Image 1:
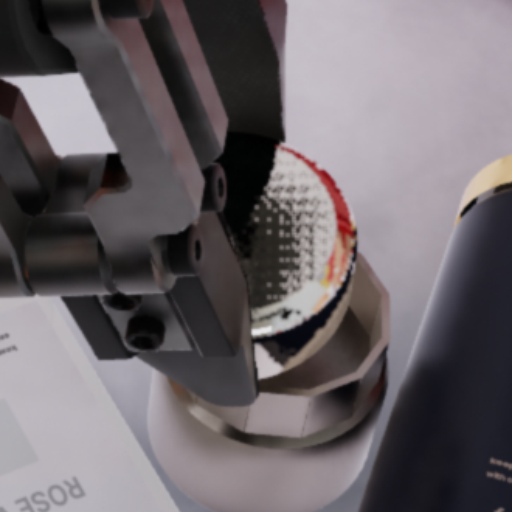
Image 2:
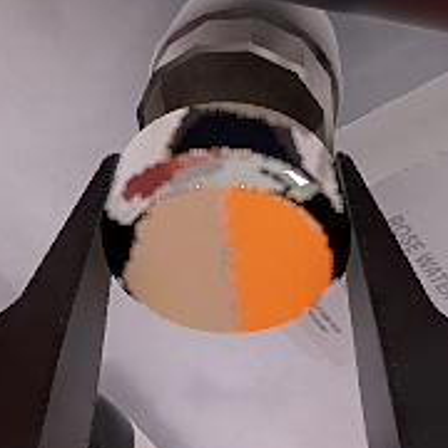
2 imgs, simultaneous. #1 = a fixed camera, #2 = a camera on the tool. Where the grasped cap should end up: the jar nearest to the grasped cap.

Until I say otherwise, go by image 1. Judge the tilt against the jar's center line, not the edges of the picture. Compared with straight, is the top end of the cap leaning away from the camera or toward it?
Toward
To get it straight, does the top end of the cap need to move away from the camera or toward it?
Away
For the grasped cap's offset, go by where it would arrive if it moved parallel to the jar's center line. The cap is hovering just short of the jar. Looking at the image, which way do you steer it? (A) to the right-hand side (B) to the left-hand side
A
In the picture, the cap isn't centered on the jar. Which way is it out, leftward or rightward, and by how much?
Leftward, 9.9 mm
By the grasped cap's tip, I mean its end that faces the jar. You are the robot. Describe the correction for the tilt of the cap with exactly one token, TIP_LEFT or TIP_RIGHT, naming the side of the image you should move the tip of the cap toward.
TIP_LEFT
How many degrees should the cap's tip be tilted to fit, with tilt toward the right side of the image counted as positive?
-4.0°
